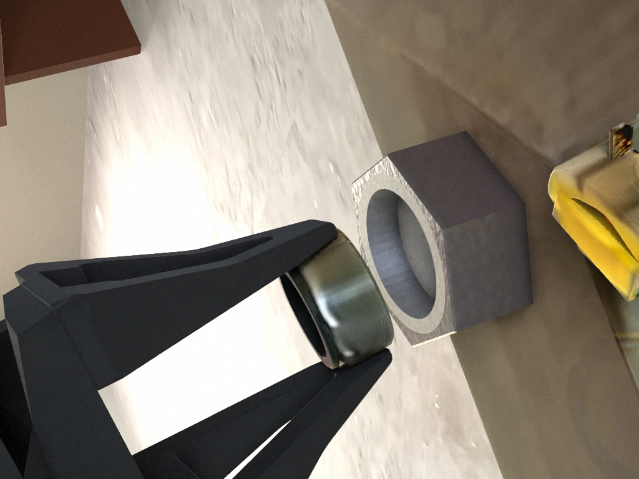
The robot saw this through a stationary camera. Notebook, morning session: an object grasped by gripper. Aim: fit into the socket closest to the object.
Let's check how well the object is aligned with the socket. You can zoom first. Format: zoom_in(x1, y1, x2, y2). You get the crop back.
zoom_in(210, 100, 510, 400)
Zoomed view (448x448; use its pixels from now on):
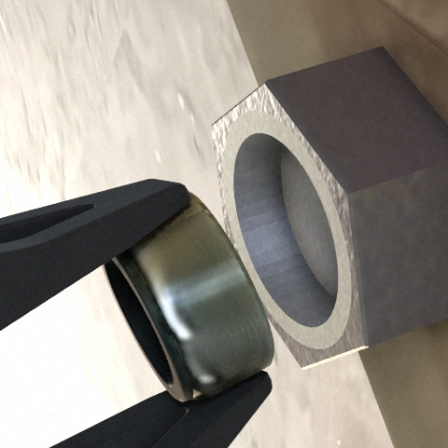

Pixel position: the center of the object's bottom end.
(227, 275)

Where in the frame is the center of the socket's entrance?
(283, 230)

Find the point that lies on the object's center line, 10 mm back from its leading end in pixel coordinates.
(177, 300)

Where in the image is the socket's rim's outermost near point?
(326, 215)

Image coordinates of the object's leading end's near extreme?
(249, 271)

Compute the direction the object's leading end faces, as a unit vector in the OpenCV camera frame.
[0.88, -0.44, 0.18]

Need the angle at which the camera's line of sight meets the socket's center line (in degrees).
65

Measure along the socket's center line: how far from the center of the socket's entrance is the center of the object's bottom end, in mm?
17.8 mm

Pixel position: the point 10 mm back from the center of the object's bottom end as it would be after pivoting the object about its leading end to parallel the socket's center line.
(177, 292)

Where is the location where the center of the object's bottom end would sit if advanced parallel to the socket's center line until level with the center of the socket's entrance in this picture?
(313, 245)

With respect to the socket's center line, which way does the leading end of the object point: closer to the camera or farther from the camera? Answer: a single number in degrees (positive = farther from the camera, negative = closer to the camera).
-11

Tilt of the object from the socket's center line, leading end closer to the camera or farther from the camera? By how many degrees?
11° closer

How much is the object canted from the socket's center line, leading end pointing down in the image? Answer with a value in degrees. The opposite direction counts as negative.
-8

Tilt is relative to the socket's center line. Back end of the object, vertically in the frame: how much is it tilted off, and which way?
8°, down

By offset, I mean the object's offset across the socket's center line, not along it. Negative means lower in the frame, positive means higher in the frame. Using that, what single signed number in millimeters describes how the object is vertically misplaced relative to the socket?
-4.3 mm

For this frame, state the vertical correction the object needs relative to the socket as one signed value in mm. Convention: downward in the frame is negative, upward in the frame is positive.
+4.3 mm

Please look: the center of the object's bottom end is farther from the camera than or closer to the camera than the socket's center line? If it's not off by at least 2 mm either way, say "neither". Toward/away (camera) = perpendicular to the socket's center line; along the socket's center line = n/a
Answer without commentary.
closer

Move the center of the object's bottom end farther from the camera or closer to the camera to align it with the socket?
farther
